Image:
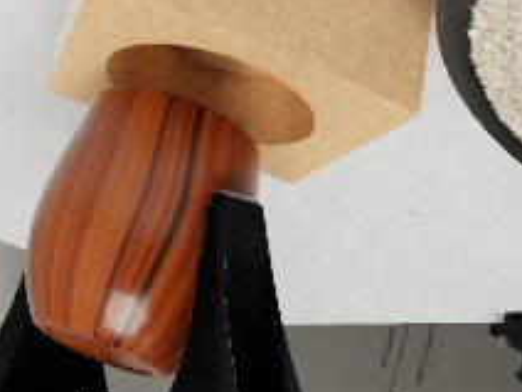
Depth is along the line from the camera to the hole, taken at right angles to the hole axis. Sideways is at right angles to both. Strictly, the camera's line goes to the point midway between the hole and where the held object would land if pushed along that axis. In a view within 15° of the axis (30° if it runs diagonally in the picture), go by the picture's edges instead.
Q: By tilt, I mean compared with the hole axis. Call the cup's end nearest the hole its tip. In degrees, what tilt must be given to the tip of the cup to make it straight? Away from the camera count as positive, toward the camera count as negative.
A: -4°
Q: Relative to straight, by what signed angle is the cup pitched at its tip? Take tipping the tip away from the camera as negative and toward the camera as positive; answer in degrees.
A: -4°
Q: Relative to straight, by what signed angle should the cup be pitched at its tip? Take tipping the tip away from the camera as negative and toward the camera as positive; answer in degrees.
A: +4°
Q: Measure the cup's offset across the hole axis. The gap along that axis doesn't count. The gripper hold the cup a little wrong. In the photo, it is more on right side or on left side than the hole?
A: Left side
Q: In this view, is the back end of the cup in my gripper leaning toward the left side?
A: Yes
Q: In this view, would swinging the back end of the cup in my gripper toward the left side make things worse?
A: Yes
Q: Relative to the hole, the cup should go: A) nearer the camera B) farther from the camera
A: A
